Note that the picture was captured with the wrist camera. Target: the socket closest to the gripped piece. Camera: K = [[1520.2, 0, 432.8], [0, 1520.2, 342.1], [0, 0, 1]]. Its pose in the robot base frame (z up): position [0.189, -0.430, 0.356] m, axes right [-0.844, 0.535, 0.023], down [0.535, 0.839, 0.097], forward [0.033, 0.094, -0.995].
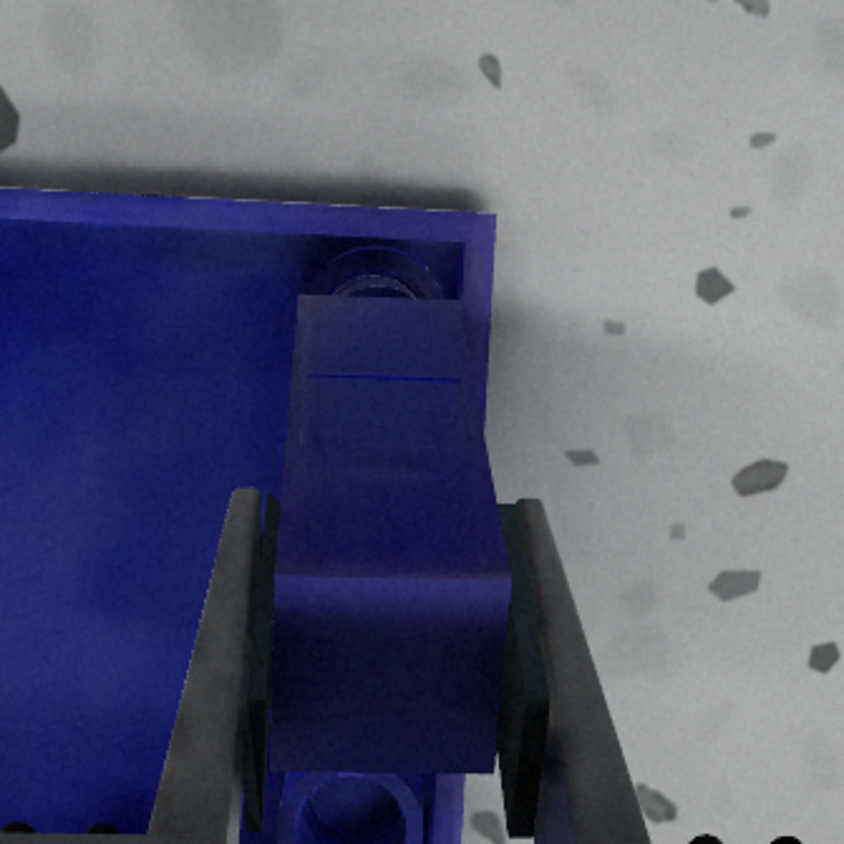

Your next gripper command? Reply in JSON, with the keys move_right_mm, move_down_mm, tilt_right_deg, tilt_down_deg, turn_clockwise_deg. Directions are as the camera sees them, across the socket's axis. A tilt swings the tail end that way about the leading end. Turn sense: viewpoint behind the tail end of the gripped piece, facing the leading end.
{"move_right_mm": 0.1, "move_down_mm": 2.2, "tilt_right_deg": -2, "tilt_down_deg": -17, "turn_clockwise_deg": 0}
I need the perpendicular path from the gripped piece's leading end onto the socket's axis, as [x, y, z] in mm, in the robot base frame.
[1.1, 1.9, 0.0]
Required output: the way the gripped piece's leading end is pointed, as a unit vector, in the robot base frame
[-0.13, -0.26, -0.96]
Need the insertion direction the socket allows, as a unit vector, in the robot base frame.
[0.00, 0.00, -1.00]
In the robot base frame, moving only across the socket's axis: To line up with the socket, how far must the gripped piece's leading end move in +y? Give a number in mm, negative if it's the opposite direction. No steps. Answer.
1.9
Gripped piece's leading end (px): (373,321)
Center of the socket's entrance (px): (374,325)
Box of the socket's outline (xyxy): [316, 267, 432, 383]
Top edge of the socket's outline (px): (374,266)
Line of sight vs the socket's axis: 5°
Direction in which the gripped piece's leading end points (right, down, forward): [-0.05, -0.38, 0.92]
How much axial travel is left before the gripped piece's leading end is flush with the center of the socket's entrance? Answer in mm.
Unclear when looking along the axis: roughly 5 to 38 mm. A side view would settle it.
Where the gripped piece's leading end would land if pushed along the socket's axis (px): (374,315)
